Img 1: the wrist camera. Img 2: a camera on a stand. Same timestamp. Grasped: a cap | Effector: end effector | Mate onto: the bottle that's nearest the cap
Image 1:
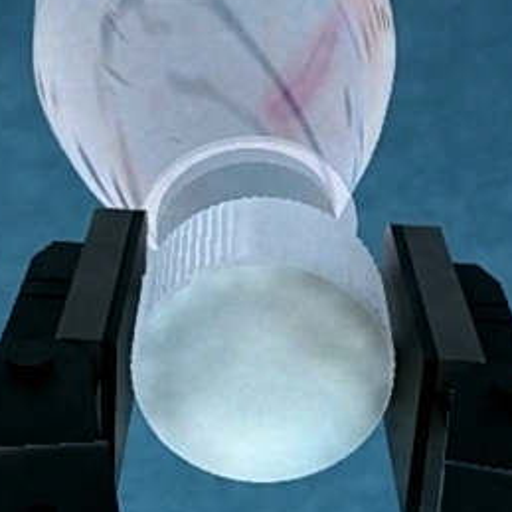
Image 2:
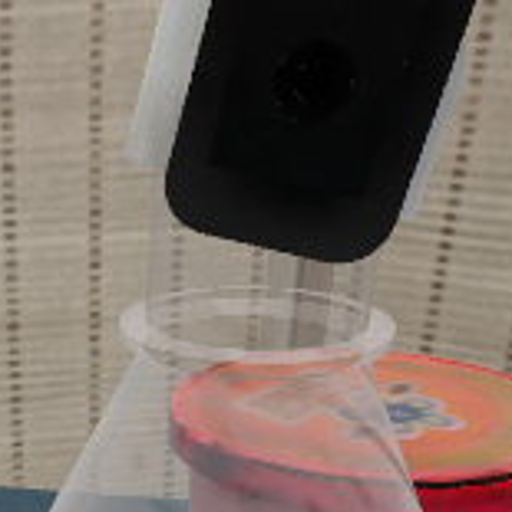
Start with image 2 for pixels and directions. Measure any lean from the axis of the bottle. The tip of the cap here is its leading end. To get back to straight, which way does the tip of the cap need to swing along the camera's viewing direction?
Away from the camera

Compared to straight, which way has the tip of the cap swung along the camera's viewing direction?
Toward the camera

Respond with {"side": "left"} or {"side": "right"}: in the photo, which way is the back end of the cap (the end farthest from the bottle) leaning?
{"side": "right"}
